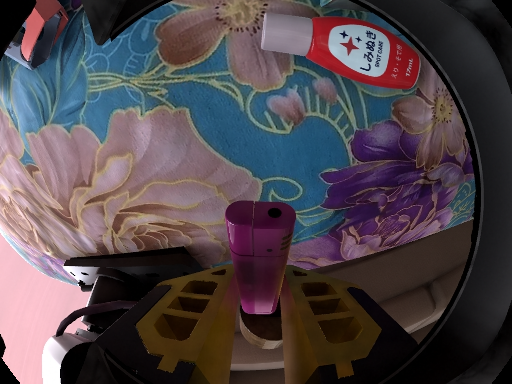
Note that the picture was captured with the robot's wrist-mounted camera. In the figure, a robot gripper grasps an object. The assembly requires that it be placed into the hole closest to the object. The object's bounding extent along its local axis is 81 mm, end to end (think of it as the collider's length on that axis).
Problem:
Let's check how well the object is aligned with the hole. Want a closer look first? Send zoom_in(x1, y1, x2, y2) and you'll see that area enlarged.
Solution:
zoom_in(170, 200, 310, 340)
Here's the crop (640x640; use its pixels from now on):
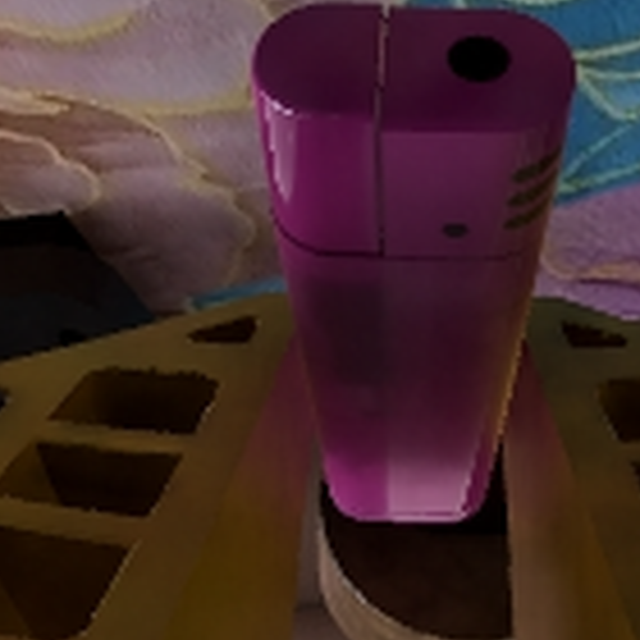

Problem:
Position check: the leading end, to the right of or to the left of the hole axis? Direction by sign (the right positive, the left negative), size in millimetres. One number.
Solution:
-8.9

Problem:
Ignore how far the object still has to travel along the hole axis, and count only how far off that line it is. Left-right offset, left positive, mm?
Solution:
8.9 mm

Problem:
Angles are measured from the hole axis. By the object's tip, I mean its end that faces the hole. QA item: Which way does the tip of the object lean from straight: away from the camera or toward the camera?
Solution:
The tip leans 3.3° away from the camera.

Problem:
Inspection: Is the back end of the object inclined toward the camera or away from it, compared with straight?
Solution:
The back end is inclined 3.3° toward the camera.

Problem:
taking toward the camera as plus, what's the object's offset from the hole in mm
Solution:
+4.7 mm

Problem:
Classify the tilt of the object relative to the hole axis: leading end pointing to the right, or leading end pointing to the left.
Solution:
right
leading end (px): [407, 487]
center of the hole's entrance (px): [474, 498]
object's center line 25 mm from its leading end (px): [408, 415]
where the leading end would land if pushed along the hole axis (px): [402, 510]
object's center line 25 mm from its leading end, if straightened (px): [424, 407]
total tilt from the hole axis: 4.4°
